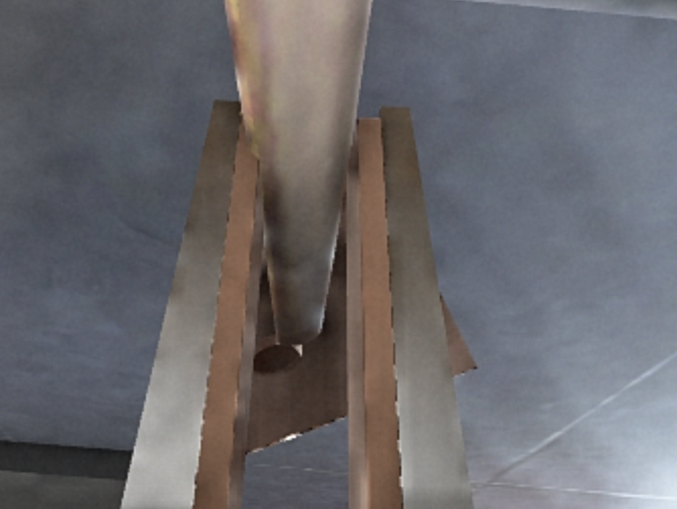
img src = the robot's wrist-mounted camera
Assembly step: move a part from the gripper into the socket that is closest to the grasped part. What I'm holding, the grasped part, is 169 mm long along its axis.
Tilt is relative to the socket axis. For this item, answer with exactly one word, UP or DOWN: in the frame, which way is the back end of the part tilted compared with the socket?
UP
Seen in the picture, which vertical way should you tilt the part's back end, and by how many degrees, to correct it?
Down, 11°
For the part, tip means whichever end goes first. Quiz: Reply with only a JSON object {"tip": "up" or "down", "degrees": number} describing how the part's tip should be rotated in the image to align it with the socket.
{"tip": "up", "degrees": 11}
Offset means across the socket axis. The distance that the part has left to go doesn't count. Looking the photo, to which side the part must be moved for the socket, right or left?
Left
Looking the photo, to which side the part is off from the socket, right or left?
Right
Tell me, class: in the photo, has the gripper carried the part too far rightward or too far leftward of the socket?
It has carried it too far rightward.
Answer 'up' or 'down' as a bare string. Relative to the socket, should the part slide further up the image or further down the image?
down
